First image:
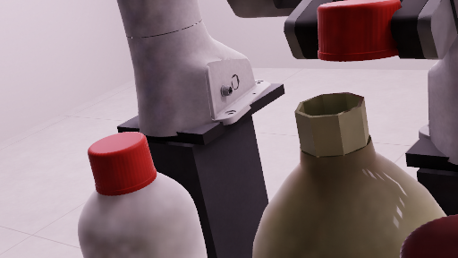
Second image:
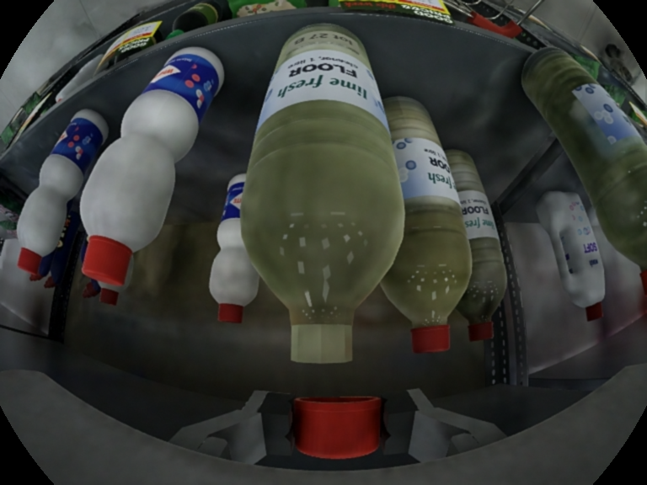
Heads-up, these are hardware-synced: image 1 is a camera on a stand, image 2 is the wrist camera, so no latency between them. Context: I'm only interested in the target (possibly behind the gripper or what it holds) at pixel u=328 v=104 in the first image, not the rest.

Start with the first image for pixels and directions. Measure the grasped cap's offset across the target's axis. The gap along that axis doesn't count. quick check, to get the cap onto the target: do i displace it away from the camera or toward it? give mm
toward the camera, 10.1 mm
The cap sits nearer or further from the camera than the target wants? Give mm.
Further, 10.1 mm.
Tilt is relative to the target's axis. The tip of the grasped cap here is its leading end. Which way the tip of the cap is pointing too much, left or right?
It points too much to the left.
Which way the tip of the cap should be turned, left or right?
It should be turned to the right.
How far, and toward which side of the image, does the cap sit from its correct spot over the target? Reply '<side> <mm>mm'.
right 13.7mm
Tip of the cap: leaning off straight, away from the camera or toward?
Toward
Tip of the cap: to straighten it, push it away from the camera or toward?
Away
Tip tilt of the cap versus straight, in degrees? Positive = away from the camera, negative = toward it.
-7°
